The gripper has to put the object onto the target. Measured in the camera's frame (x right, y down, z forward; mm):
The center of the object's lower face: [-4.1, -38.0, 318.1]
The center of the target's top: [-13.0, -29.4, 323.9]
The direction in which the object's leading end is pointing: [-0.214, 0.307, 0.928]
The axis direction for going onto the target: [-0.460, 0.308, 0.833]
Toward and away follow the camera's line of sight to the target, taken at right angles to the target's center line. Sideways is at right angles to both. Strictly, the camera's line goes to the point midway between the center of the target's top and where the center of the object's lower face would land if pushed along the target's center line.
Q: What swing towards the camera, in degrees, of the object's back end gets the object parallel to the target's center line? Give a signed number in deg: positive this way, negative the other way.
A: -11
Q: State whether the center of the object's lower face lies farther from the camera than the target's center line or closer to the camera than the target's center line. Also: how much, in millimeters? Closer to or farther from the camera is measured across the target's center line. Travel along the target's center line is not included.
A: 7 mm farther
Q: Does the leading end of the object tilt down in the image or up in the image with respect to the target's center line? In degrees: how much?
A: 10 deg down
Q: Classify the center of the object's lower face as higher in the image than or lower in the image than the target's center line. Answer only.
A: Higher
